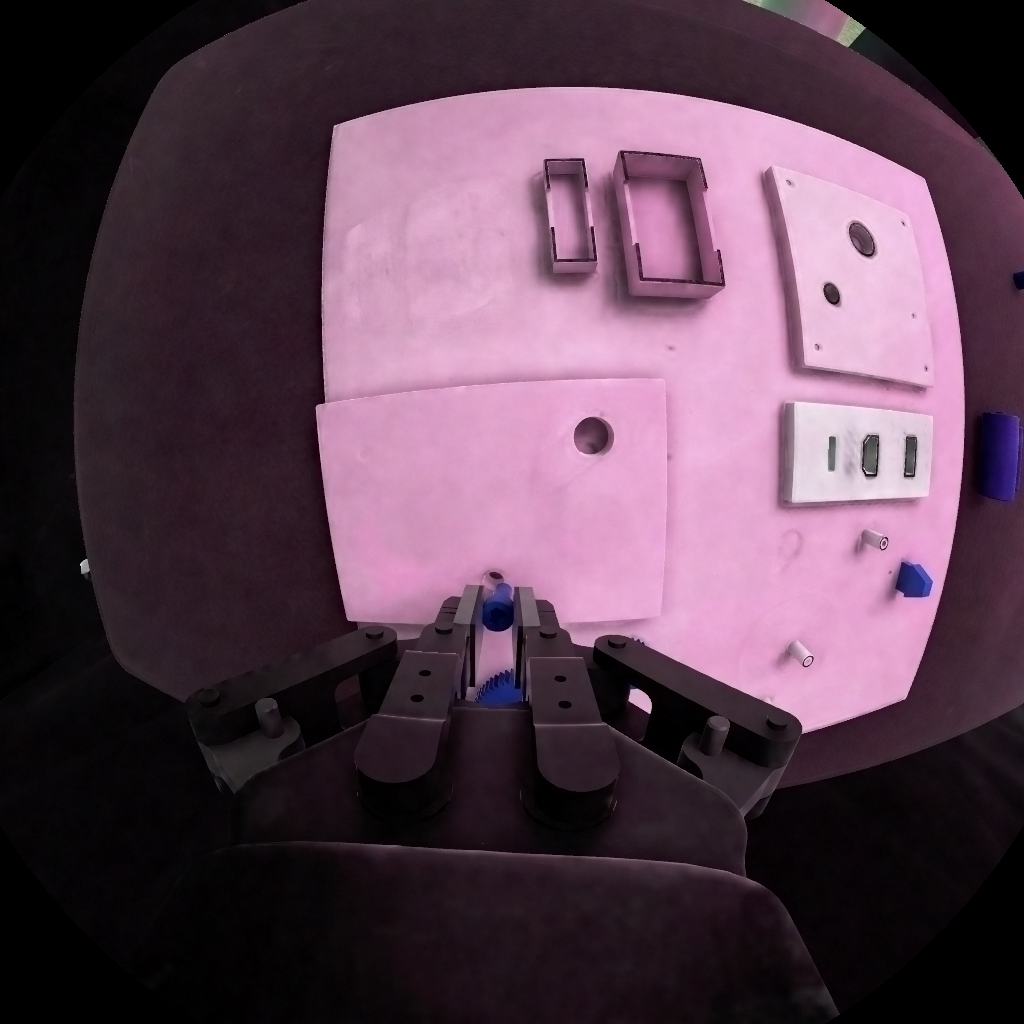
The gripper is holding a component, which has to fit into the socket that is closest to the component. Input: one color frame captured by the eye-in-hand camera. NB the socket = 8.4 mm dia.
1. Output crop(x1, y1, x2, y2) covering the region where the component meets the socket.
crop(450, 570, 550, 670)
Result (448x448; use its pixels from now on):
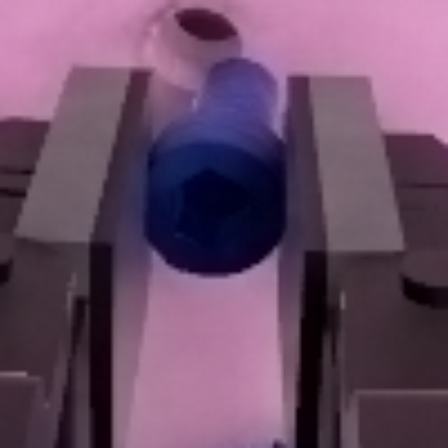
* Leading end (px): [239, 95]
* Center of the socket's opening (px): [197, 50]
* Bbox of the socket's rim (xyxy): [154, 10, 240, 90]
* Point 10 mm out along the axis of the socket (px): [184, 92]
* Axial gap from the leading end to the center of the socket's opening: 5.3 mm
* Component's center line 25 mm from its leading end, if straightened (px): [209, 218]
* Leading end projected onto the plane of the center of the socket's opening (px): [244, 72]
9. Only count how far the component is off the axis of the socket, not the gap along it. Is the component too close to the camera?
No.
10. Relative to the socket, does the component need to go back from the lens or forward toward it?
Forward toward the lens, 1.0 mm.
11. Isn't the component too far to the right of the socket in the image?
Yes
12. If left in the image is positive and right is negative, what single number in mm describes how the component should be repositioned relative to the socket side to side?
+5.0 mm
